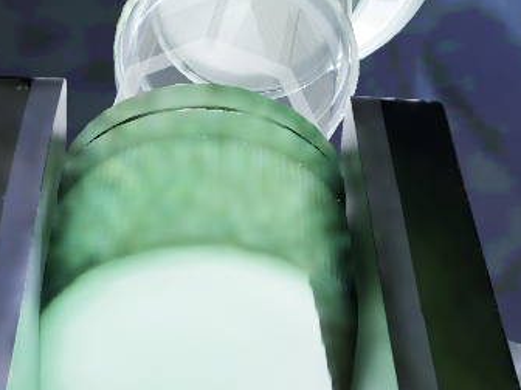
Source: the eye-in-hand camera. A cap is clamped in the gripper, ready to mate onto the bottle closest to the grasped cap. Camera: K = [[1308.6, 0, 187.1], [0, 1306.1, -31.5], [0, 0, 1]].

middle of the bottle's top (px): (212, 141)
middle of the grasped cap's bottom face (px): (202, 203)
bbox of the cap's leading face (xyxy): [56, 81, 350, 312]
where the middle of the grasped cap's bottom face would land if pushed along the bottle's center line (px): (217, 147)
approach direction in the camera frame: [0.15, -0.34, 0.93]
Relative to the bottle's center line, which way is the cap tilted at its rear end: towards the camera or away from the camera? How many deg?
away, 7.5°
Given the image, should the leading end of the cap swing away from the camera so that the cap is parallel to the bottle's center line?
yes
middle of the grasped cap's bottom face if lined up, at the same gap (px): (197, 196)
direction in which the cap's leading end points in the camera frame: [0.03, -0.49, 0.87]
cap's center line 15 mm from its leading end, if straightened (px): (174, 306)
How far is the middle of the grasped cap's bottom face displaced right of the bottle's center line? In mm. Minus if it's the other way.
+0.6
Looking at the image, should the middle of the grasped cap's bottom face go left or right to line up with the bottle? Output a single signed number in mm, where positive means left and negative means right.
+0.6
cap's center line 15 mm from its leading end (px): (198, 333)
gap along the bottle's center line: 10.1 mm
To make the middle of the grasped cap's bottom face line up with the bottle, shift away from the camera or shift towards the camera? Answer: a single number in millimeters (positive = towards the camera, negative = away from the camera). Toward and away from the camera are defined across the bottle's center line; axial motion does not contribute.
+0.5
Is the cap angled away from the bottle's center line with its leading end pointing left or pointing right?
left
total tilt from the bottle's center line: 11.4°
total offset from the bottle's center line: 0.8 mm
